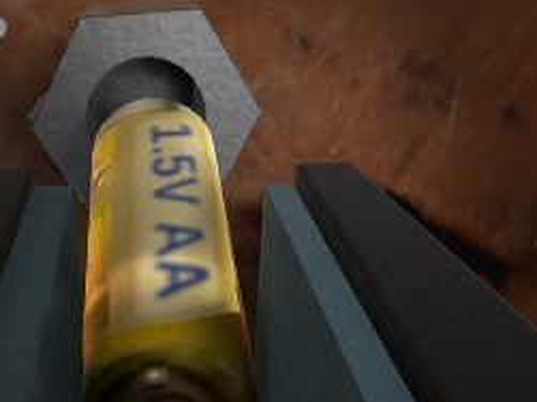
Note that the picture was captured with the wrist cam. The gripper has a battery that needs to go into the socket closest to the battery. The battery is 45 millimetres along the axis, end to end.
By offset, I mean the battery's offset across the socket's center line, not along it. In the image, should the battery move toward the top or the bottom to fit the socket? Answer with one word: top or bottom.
bottom

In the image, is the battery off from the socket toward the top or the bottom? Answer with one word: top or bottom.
top

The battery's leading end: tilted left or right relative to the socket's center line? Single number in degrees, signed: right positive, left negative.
0

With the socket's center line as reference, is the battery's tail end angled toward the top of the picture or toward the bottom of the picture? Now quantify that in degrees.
16 deg down

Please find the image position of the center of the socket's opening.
(145, 120)

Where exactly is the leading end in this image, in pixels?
(153, 152)

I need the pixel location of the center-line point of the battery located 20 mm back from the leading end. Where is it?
(158, 245)

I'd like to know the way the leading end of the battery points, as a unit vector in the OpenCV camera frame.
[0.02, -0.64, 0.77]

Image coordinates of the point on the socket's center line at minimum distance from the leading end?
(152, 166)

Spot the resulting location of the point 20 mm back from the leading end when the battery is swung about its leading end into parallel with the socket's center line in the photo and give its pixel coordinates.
(159, 194)

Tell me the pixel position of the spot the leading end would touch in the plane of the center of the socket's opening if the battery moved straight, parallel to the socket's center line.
(146, 109)
